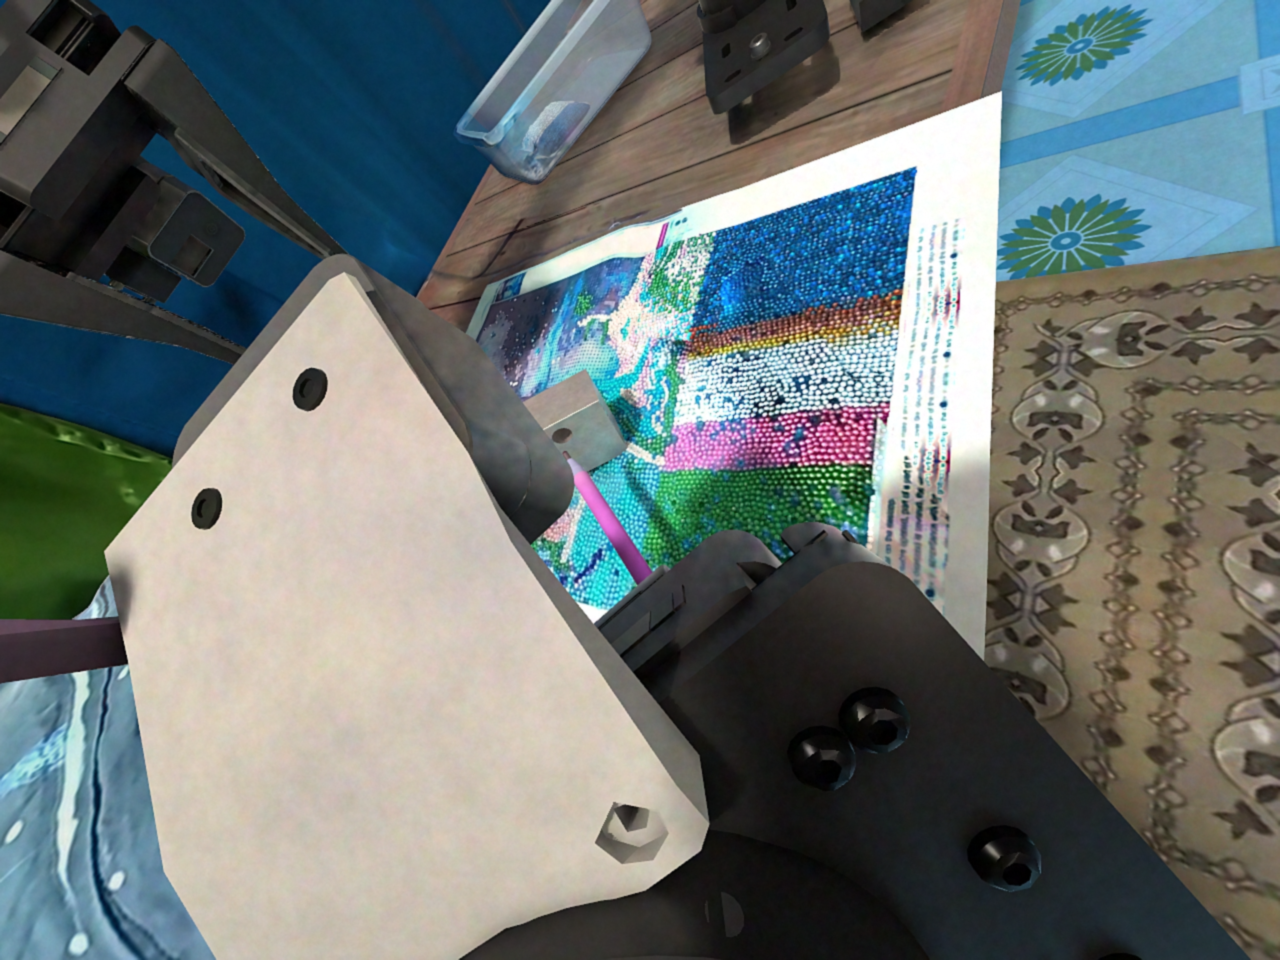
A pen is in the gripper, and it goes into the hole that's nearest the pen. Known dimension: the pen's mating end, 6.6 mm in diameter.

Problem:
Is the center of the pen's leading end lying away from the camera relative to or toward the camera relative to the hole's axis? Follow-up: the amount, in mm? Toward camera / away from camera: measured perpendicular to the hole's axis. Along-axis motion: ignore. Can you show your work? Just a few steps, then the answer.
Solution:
Leading end at (564, 452), hole at (562, 435)
Gap along the axis ≈ 18.7 mm
Pushed straight in, it lands at (555, 424)
Its miss has a component of 12.3 px toward the camera
Scale that way ≈ 1.52 px/mm
Offset = 12.3 / 1.52 = 8.1 mm
=> Toward, 8.1 mm
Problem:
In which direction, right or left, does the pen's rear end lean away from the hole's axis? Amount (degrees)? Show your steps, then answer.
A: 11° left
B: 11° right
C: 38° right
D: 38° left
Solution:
Leading end at (564, 452)
50 mm back along its center line: (617, 535)
If it were straight, that would be at (593, 545)
The difference has a component of 25.5 px right
At about 2.65 px/mm, that's 25.5 / 2.65 = 9.6 mm
Its rear end leans asin(9.6 / 50) = 11° that way, so its leading end points left
=> B
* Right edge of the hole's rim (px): (572, 432)
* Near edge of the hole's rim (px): (560, 428)
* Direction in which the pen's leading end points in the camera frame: [-0.50, -0.67, 0.55]
